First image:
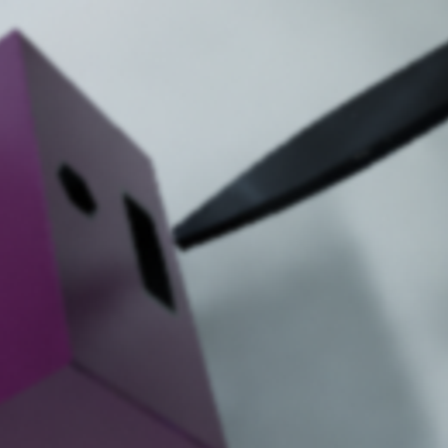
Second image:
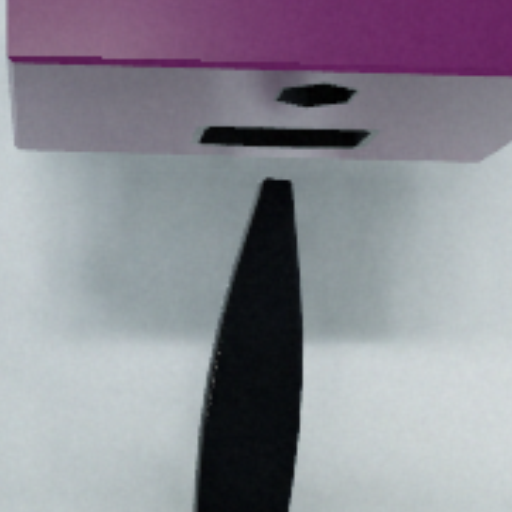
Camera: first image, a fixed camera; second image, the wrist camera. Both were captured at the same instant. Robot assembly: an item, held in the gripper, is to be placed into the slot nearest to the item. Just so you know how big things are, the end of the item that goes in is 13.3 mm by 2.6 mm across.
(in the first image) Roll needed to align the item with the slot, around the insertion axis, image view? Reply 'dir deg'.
ccw 13

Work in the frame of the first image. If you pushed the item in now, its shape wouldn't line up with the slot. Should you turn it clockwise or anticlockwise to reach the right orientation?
Turn it anticlockwise.

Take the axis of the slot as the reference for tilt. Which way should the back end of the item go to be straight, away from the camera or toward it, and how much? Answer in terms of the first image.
Away from the camera, 2 degrees.

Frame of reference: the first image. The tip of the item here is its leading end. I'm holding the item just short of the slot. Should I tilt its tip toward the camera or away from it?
Toward the camera.

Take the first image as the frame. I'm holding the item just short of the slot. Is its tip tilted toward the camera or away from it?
Away from the camera.
